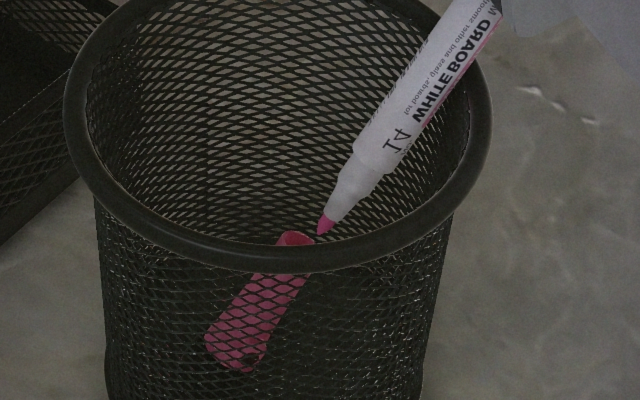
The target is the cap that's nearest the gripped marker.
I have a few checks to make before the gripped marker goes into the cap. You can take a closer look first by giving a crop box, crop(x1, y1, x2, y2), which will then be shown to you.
crop(240, 130, 420, 310)
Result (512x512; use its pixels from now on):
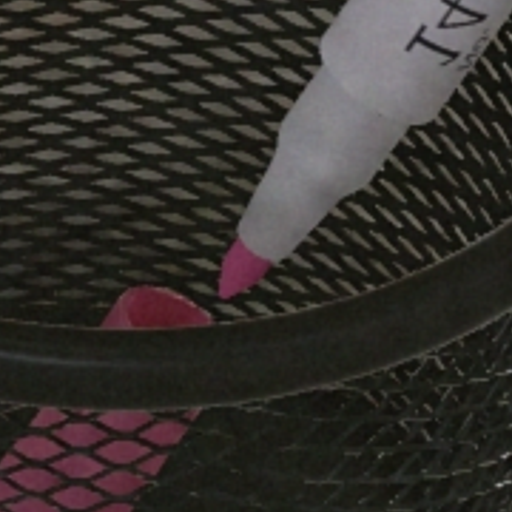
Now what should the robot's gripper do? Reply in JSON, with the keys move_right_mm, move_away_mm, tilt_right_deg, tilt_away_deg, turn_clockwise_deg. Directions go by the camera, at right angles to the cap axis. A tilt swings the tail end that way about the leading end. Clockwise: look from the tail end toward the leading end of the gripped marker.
{"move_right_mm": -1.4, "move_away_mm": -0.7, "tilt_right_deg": 0, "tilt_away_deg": 0, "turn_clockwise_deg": 0}
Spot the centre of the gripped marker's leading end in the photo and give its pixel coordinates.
(222, 295)
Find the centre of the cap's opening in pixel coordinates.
(176, 331)
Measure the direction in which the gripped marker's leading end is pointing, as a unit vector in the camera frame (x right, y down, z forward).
[-0.50, 0.72, 0.48]
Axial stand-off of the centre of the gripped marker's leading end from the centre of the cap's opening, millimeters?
4.9 mm
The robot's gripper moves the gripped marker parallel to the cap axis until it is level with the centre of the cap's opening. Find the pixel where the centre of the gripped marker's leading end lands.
(192, 337)
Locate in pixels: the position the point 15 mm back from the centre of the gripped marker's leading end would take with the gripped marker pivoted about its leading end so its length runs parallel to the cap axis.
(317, 163)
